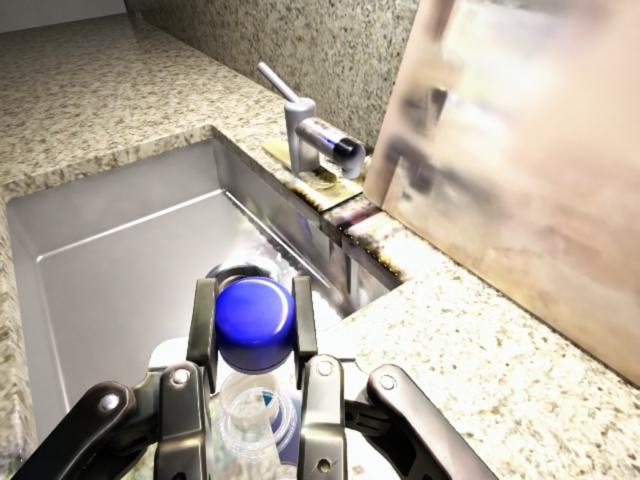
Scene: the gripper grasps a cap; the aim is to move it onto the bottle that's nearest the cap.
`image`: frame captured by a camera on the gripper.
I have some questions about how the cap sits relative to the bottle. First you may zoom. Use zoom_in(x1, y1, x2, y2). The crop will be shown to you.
zoom_in(180, 280, 380, 480)
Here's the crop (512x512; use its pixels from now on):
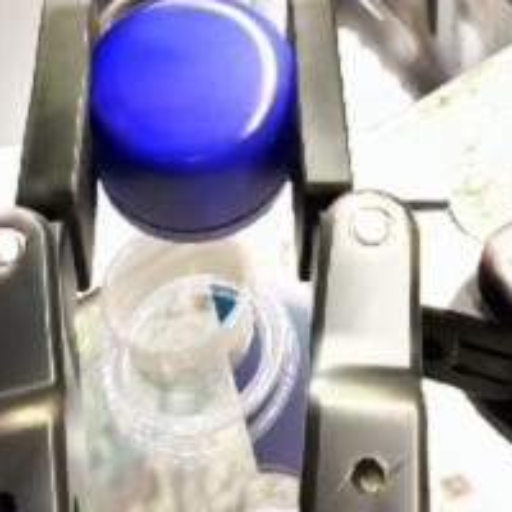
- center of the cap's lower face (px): (198, 149)
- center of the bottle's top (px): (176, 283)
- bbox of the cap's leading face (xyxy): [97, 66, 295, 244]
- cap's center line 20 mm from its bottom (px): (190, 80)
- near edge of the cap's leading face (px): (222, 239)
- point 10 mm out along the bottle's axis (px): (166, 249)
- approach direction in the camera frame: [0.05, 0.77, 0.64]
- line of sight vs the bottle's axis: 32°
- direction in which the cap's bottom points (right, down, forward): [-0.06, 0.67, 0.74]
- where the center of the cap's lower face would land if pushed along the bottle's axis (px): (218, 237)
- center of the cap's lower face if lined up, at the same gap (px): (151, 196)
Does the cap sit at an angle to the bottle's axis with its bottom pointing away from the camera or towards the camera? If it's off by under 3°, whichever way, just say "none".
away
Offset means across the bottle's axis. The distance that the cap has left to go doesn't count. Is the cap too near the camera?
No
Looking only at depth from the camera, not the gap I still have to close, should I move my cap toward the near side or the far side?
Toward the near side.
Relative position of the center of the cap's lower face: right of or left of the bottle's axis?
right
